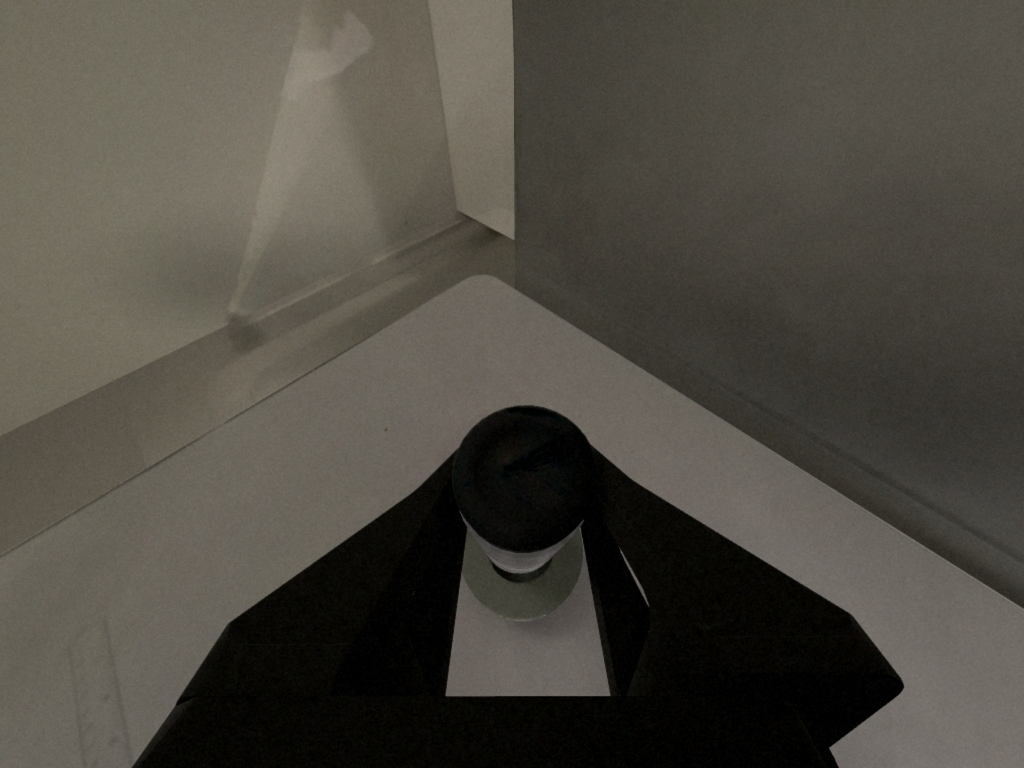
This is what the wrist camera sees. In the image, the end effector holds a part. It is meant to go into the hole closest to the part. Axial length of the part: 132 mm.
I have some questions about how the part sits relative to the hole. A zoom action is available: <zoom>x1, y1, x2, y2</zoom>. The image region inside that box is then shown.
<zoom>380, 350, 680, 650</zoom>
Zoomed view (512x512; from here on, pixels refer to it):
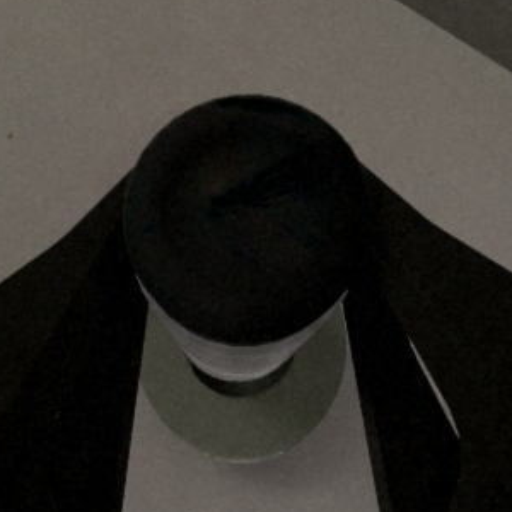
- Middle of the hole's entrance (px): (240, 332)
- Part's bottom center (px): (237, 310)
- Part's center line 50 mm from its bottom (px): (232, 288)
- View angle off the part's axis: 6°
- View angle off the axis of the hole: 11°
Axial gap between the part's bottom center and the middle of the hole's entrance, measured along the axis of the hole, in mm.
Can't tell exactly when looking along the axis: about 17 to 43 mm. A look from the side would help.
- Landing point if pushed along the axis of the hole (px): (239, 333)
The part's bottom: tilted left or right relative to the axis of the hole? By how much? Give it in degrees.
Right, 1°
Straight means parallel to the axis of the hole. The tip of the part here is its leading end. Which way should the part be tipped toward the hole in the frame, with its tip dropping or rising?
dropping
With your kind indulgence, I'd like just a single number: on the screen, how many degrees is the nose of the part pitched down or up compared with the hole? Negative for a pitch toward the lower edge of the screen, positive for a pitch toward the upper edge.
+6°
